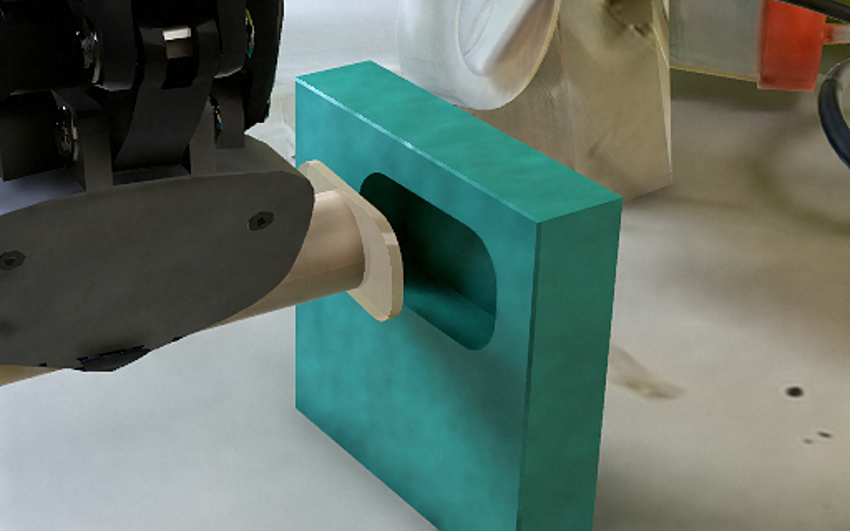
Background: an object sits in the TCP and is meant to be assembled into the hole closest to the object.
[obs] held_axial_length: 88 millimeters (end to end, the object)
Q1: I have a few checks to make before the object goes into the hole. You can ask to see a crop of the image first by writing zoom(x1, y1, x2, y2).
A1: zoom(190, 40, 570, 420)
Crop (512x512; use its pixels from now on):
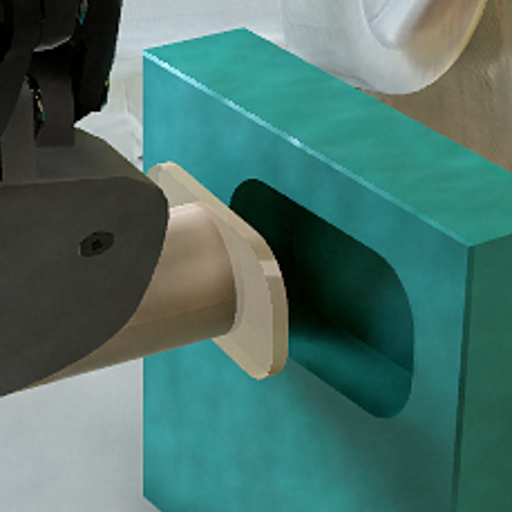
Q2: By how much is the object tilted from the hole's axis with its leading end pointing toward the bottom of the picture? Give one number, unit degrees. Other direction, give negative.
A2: 1
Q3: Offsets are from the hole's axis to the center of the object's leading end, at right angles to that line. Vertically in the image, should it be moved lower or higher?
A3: Lower
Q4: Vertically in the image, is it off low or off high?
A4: High
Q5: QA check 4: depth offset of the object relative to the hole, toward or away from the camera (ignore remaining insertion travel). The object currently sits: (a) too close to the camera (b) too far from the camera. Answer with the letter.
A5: b
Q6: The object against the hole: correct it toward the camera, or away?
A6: toward the camera
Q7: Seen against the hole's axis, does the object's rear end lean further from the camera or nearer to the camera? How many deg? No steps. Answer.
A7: further, 7°
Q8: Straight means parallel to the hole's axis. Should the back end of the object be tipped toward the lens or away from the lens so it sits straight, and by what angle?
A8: Toward the lens, 7°
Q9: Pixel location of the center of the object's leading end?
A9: (220, 266)
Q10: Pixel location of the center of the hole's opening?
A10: (315, 296)
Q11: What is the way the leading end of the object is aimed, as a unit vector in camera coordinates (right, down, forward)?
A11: [0.88, -0.24, 0.42]
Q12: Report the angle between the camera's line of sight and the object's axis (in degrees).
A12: 67°
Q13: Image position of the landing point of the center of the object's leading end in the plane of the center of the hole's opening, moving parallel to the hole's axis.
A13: (253, 256)
